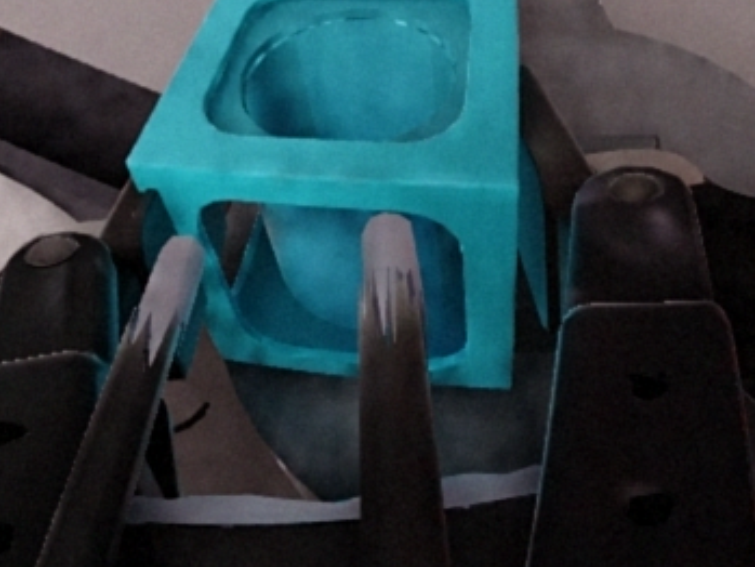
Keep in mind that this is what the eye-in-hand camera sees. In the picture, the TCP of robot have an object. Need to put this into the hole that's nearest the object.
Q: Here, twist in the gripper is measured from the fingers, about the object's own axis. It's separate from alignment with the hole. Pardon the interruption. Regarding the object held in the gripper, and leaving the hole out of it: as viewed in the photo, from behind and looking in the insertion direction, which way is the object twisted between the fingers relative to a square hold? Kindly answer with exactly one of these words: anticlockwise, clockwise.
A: clockwise
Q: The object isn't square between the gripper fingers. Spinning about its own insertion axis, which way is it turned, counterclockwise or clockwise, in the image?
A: clockwise
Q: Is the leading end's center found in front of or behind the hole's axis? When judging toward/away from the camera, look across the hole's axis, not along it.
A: In front
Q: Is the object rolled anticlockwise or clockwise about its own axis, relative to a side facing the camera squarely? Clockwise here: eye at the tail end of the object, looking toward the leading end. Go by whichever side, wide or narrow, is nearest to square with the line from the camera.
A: Clockwise
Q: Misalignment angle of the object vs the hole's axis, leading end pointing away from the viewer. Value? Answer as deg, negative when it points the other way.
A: -4
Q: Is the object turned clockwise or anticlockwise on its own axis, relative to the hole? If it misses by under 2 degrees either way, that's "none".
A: Clockwise
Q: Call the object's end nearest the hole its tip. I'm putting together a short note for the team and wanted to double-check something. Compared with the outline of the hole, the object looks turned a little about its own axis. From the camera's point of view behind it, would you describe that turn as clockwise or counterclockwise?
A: Clockwise
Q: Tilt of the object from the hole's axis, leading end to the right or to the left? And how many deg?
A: 1 degree right
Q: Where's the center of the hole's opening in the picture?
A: [549, 233]
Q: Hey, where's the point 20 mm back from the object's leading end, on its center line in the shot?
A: [367, 182]
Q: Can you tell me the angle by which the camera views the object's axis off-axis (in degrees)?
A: 38
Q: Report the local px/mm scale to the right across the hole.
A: 5.7
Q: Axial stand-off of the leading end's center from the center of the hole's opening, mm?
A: 2.8 mm
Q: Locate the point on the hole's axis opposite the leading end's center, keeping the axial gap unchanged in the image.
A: [550, 224]
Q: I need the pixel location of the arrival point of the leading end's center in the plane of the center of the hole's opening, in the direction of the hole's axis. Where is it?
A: [383, 271]
